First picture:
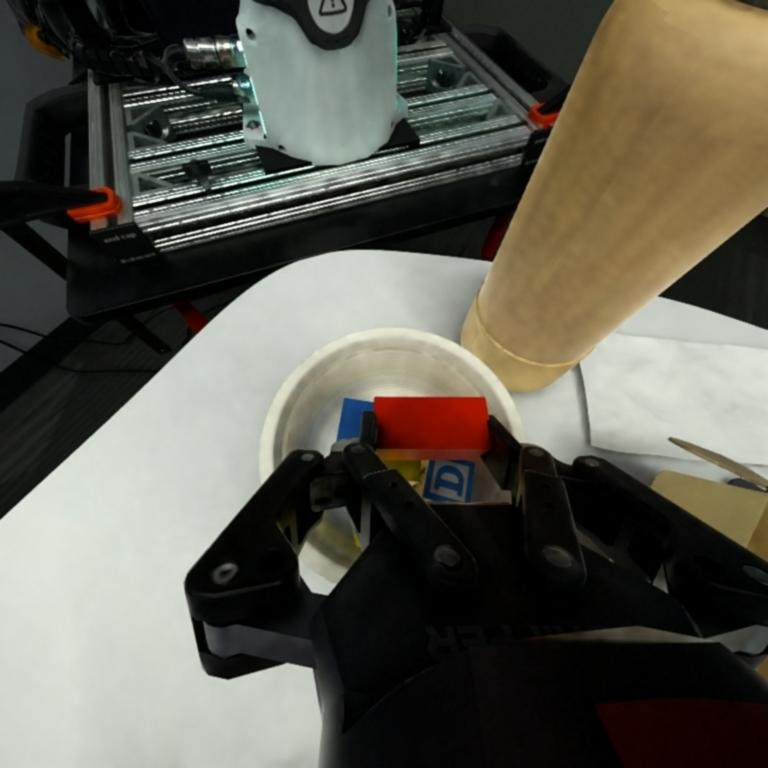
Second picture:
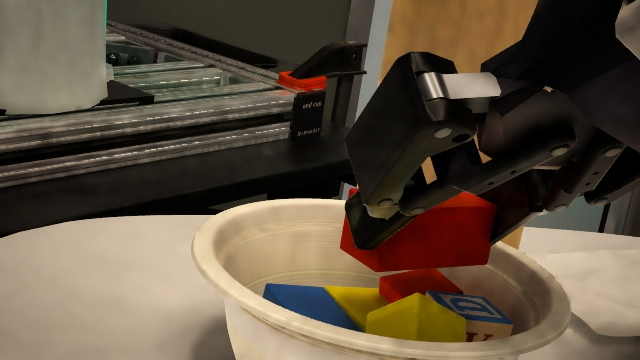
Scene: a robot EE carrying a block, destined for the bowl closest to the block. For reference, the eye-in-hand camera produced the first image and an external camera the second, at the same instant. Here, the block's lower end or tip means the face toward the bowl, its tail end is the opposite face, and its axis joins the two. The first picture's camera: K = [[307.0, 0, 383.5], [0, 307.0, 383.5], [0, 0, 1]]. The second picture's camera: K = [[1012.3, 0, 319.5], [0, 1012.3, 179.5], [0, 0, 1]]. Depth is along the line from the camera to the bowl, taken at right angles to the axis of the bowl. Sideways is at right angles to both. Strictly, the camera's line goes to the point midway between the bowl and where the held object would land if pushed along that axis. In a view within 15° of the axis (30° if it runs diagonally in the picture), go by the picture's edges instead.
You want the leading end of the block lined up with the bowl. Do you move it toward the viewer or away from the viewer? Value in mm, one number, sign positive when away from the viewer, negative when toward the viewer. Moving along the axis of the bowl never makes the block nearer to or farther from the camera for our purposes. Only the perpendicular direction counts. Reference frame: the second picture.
-11.4
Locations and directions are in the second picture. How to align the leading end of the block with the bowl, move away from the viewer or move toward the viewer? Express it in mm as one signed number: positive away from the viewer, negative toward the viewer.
-11.4
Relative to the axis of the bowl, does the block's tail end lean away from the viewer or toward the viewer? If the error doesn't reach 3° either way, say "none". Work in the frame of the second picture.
none
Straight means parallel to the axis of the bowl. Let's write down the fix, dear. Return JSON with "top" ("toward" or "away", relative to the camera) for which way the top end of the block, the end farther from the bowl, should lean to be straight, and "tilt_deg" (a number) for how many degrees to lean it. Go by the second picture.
{"top": "toward", "tilt_deg": 2}
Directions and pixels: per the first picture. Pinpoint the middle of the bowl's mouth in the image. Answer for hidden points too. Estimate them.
(394, 438)
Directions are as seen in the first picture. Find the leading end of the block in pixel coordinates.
(424, 436)
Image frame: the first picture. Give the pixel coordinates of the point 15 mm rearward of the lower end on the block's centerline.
(428, 428)
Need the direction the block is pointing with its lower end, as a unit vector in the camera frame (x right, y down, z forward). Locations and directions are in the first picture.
[-0.04, 0.44, 0.90]
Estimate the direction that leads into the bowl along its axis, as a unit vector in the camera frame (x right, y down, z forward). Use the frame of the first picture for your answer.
[-0.02, 0.41, 0.91]
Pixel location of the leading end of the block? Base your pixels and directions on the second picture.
(414, 257)
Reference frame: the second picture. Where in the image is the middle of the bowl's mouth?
(382, 262)
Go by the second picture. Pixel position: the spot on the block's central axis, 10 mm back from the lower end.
(418, 234)
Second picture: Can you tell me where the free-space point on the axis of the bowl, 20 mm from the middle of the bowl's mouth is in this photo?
(390, 217)
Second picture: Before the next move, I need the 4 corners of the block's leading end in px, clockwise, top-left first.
(338, 248), (448, 242), (488, 265), (375, 273)
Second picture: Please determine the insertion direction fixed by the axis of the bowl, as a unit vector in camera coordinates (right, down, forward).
[-0.16, 0.94, 0.29]
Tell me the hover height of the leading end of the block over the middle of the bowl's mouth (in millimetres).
1.0
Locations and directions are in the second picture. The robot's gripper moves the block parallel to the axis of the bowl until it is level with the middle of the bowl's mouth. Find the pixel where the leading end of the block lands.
(413, 259)
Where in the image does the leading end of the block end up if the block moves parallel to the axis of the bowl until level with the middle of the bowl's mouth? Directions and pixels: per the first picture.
(423, 436)
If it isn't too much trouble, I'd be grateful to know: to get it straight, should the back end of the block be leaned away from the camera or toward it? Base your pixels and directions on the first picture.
Toward
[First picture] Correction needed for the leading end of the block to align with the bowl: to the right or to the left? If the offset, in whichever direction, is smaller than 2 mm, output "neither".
left
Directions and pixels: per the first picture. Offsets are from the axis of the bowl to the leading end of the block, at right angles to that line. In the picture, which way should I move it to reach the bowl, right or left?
left
